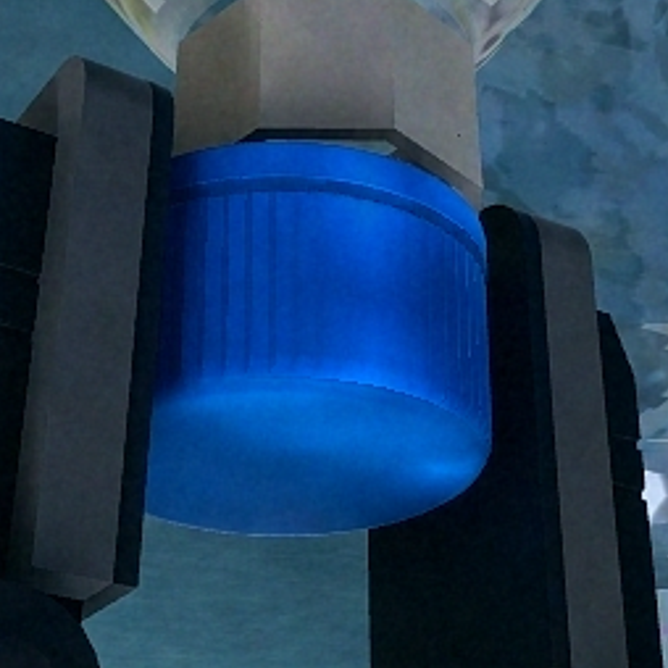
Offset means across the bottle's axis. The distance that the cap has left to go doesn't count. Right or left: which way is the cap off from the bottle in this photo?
It's off to the left.
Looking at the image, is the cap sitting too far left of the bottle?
Yes
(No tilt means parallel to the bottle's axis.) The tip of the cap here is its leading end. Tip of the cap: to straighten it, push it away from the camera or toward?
Away
